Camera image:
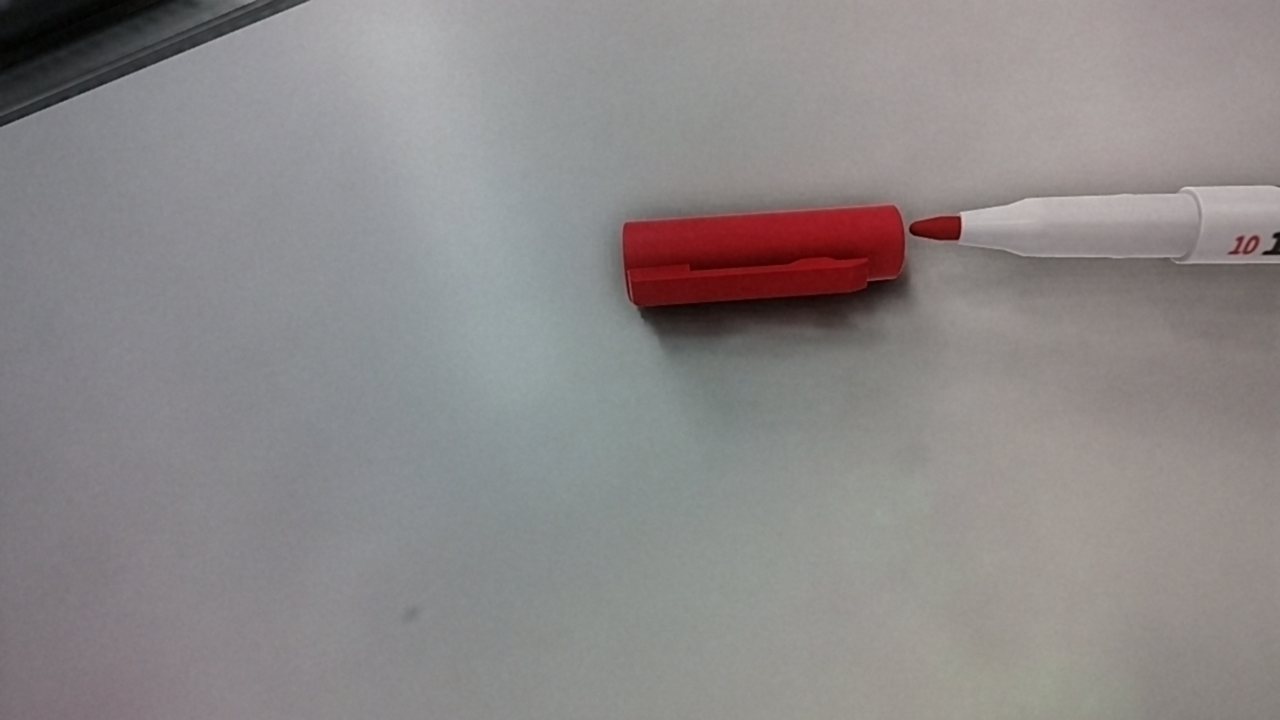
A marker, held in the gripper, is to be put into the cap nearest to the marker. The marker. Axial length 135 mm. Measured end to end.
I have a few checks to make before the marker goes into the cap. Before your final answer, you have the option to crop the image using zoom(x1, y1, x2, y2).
zoom(830, 70, 1130, 370)
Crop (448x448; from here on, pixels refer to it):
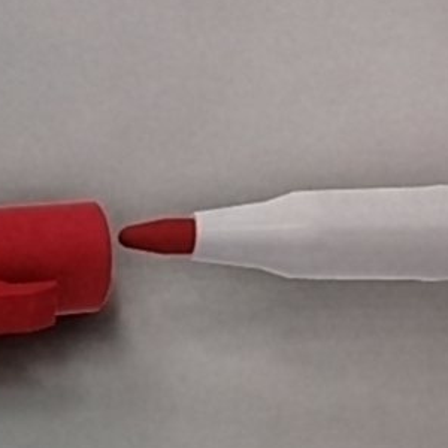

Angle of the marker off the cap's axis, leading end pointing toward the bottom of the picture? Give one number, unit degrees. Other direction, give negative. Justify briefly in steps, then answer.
Leading end at (117, 237)
20 mm back along its center line: (343, 234)
If it were straight, that would be at (333, 219)
The difference has a component of 15.8 px toward the bottom of the picture
At about 10.86 px/mm, that's 15.8 / 10.86 = 1.5 mm
Its rear end leans asin(1.5 / 20) = 4° that way, so its leading end points toward the top of the picture
=> -4

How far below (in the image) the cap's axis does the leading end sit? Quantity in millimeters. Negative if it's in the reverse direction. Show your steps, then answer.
Leading end at (117, 237), cap at (95, 255)
Gap along the axis ≈ 0.9 mm
Pushed straight in, it lands at (108, 237)
Its miss has a component of 16.9 px toward the top of the picture
Scale that way ≈ 10.41 px/mm
Offset = 16.9 / 10.41 = 1.6 mm
=> -1.6

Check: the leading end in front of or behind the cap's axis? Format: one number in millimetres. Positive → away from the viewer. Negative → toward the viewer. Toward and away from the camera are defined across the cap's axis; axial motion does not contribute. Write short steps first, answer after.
Leading end at (117, 237), cap at (95, 255)
Gap along the axis ≈ 0.9 mm
Pushed straight in, it lands at (108, 237)
Its miss has a component of 13.5 px toward the viewer
Scale that way ≈ 3.04 px/mm
Offset = 13.5 / 3.04 = 4.4 mm
=> -4.4

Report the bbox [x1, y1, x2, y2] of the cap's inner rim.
[82, 208, 110, 303]

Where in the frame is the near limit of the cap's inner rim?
(110, 255)

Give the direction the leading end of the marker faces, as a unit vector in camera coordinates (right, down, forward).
[-0.99, -0.01, 0.15]

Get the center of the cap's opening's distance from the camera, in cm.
12.0 cm

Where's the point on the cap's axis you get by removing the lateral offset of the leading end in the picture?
(104, 255)
